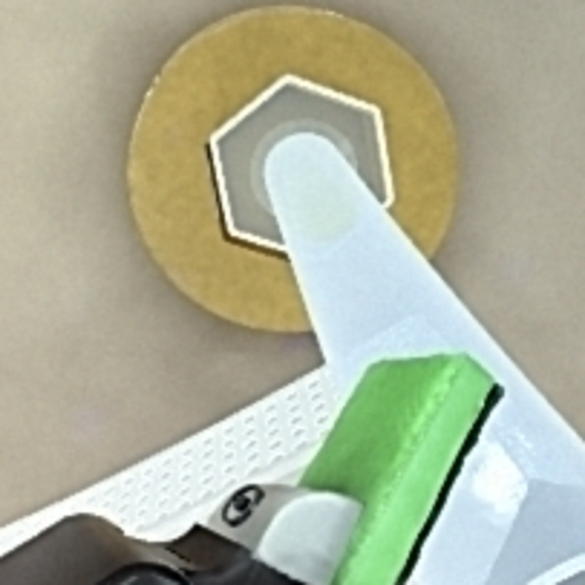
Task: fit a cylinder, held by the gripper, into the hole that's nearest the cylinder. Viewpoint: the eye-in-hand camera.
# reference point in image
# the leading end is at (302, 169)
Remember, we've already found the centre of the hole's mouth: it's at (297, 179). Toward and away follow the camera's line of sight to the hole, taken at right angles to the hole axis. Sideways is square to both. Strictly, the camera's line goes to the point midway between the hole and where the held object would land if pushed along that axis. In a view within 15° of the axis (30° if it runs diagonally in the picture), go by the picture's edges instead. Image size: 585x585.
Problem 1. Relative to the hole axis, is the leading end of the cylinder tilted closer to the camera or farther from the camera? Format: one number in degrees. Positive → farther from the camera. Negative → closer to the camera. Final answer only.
-0.6

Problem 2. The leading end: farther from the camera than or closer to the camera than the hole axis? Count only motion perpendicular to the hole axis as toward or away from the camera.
closer
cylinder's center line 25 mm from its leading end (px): (311, 186)
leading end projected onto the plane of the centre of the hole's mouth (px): (301, 166)

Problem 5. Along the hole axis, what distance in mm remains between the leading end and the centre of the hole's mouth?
Hard to tell from this far: roughly 0 to 21 mm. A closer look would settle it.
